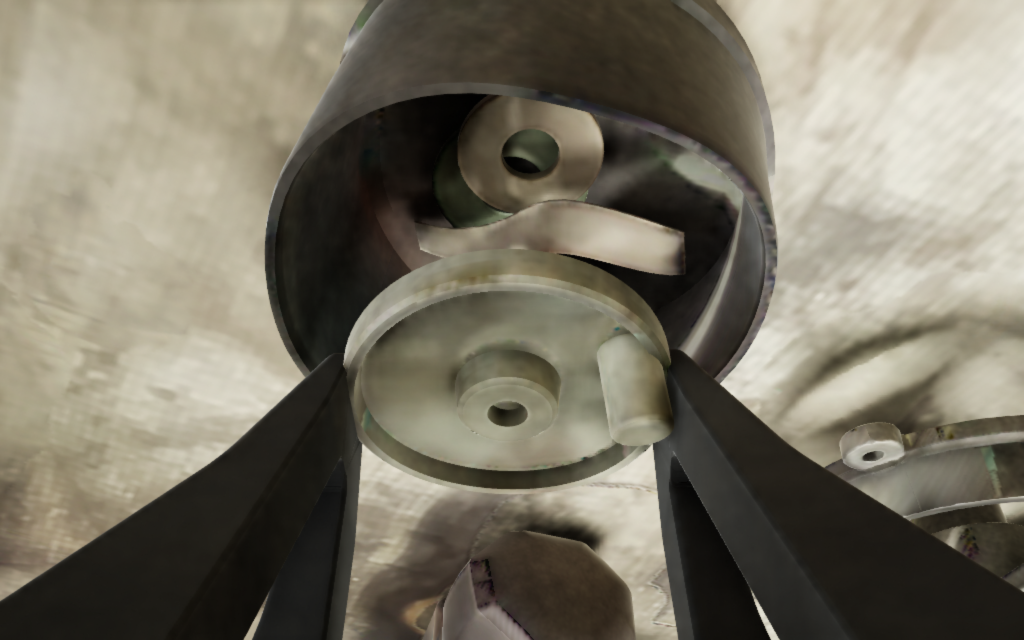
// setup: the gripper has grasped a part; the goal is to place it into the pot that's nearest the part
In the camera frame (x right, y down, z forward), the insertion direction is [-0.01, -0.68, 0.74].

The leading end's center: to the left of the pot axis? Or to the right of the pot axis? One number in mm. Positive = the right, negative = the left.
0
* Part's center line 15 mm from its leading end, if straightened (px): [507, 456]
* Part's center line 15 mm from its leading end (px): [505, 458]
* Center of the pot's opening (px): [509, 316]
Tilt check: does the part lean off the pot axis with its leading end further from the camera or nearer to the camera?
Nearer
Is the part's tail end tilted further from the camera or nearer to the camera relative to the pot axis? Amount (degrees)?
Further, 2 degrees
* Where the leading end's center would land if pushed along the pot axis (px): [506, 331]
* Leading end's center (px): [506, 369]
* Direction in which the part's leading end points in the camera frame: [0.01, -0.70, 0.72]
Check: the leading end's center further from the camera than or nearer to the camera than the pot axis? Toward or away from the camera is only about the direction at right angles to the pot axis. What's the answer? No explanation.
Further
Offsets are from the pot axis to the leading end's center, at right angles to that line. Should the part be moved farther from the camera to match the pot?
No
